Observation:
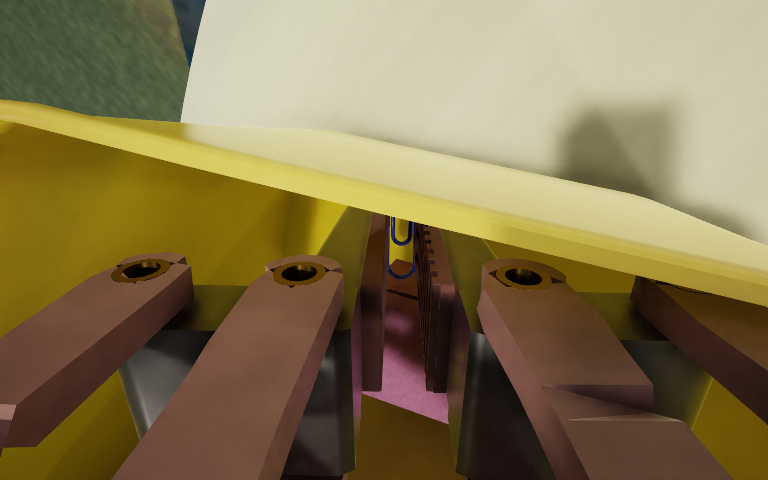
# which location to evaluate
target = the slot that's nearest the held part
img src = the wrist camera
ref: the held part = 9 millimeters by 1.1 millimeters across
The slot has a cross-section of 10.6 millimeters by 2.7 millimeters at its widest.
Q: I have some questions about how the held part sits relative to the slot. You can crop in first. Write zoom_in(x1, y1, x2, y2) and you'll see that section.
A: zoom_in(320, 170, 470, 320)
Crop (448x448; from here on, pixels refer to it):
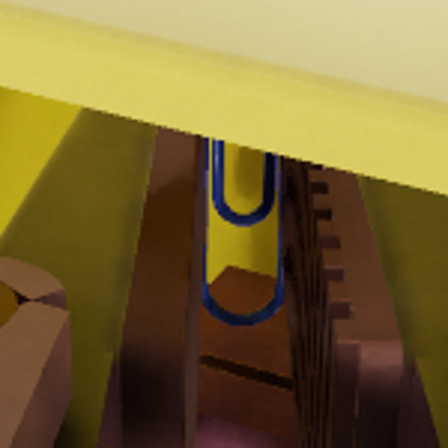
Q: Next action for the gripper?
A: Swing the held part's back end 10° right and 11° towards the camera, pivoting on its leading end. Turn it 11° clockwise, as seen from its back end. Move the held part 2 mm right. Then slide it straight in.
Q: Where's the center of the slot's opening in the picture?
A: (250, 372)
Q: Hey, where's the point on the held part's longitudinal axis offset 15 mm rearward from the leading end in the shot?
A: (243, 167)
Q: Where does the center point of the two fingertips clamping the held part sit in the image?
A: (244, 147)
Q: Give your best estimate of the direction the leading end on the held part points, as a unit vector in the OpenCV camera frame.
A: [-0.01, 0.99, 0.10]
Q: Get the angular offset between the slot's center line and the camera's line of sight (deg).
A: 66°
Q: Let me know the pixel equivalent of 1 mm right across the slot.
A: 10.5
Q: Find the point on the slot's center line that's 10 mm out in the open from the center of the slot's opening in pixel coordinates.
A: (270, 276)
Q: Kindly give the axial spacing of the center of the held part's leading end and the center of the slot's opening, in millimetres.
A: 5 mm
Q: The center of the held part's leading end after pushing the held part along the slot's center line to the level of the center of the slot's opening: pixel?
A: (232, 370)
